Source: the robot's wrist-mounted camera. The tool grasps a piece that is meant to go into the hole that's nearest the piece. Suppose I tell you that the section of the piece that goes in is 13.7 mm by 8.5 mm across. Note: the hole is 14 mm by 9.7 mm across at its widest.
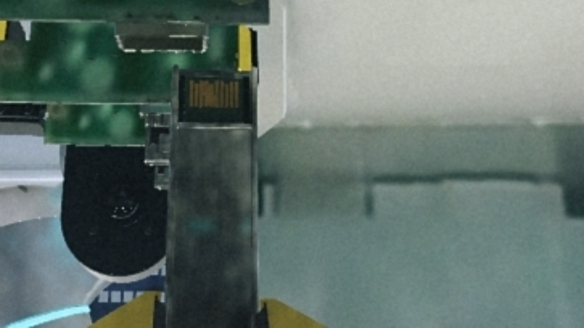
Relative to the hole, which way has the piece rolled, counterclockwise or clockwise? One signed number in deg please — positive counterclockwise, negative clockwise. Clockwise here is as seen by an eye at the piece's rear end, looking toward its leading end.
-2
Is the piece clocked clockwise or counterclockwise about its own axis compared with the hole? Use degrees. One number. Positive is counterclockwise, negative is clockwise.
-2
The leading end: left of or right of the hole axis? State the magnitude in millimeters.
Right, 8.7 mm
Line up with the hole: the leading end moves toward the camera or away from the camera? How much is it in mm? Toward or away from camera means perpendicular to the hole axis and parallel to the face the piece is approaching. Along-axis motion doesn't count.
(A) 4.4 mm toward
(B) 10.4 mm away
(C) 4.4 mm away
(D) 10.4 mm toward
C
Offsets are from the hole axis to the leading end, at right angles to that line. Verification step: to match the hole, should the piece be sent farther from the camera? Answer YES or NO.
YES
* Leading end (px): (213, 67)
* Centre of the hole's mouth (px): (162, 43)
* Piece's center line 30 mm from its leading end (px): (211, 261)
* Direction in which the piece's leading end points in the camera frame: [0.00, -0.94, 0.34]
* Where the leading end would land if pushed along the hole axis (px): (214, 37)
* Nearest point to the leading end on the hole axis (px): (161, 72)
